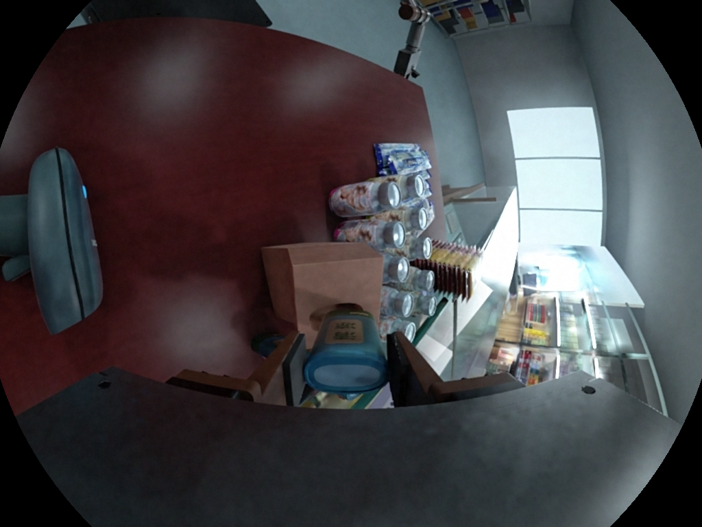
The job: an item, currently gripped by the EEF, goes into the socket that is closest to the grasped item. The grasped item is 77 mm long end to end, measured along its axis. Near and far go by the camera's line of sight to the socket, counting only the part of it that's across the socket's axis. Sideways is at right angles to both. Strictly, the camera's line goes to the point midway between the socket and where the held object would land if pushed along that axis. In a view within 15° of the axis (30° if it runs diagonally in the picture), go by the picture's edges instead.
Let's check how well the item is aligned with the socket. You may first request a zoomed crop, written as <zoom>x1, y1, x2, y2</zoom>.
<zoom>290, 260, 460, 430</zoom>
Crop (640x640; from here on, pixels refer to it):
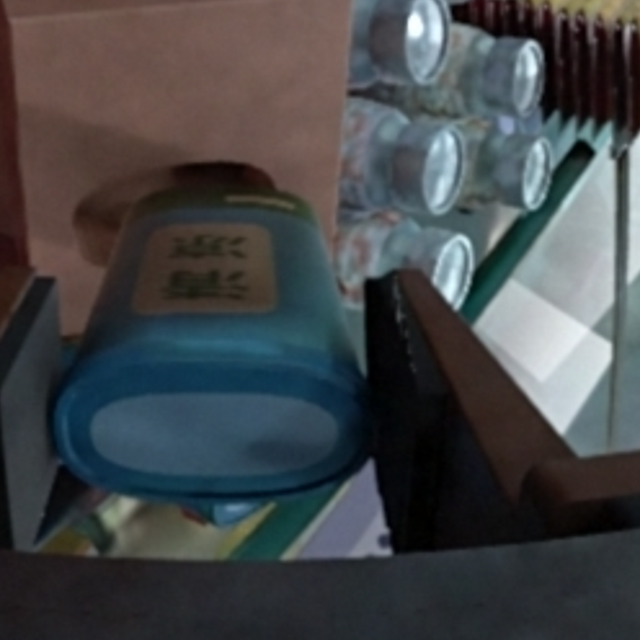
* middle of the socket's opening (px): (177,217)
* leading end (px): (221,235)
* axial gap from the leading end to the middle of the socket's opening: 7.5 mm
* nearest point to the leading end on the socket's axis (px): (187,237)
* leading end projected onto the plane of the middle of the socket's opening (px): (210,216)
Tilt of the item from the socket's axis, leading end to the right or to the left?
right
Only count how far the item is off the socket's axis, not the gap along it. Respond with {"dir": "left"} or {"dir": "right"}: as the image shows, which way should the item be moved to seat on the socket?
{"dir": "left"}
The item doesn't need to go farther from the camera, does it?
No, it doesn't.
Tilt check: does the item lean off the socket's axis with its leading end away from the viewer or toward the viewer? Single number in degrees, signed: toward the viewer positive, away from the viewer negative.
-21
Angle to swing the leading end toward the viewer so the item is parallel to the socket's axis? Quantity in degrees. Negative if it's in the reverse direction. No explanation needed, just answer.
21
